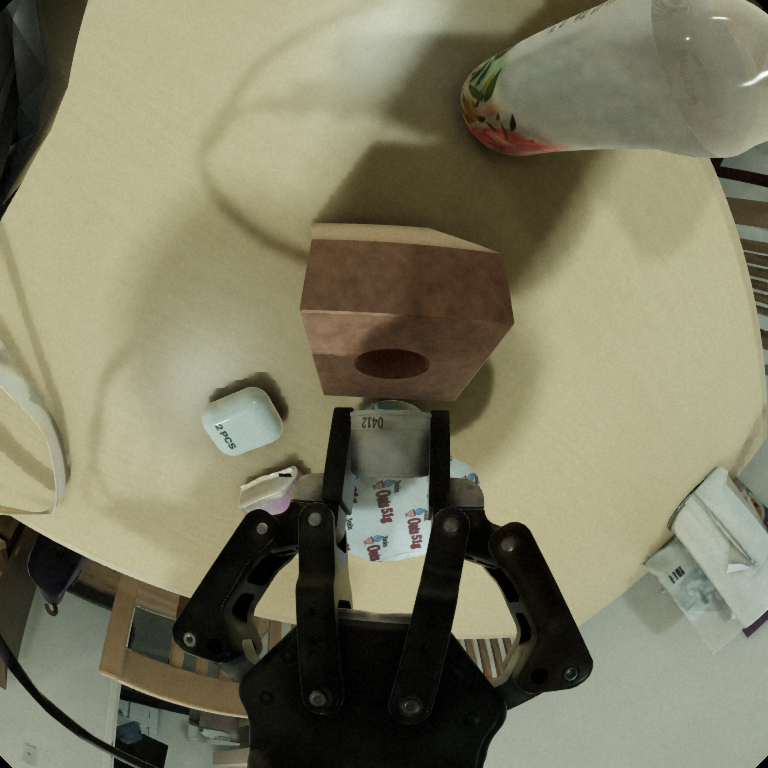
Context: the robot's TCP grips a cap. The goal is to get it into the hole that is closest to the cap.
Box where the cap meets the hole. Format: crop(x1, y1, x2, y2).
crop(280, 230, 520, 470)
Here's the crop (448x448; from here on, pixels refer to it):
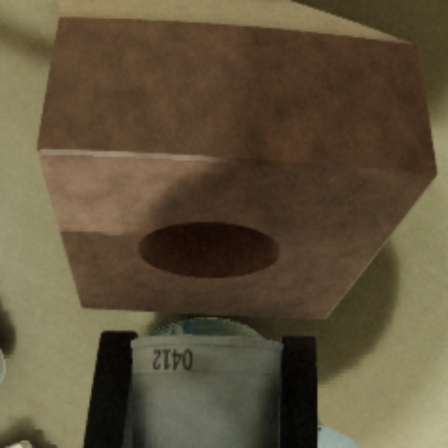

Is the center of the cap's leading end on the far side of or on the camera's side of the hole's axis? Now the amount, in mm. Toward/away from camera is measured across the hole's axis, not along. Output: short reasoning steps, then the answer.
Leading end at (208, 344), hole at (208, 252)
Gap along the axis ≈ 24.9 mm
Pushed straight in, it lands at (211, 233)
Its miss has a component of 19.2 px towards the camera
Scale that way ≈ 1.79 px/mm
Offset = 19.2 / 1.79 = 10.7 mm
So: 10.7 mm to the camera's side

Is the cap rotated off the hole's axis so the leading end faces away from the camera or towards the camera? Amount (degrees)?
9° towards
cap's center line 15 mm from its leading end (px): (206, 417)
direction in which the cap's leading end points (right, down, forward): [0.03, -0.98, 0.19]
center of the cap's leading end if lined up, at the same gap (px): (206, 357)
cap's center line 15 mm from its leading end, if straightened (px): (207, 416)
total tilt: 9°
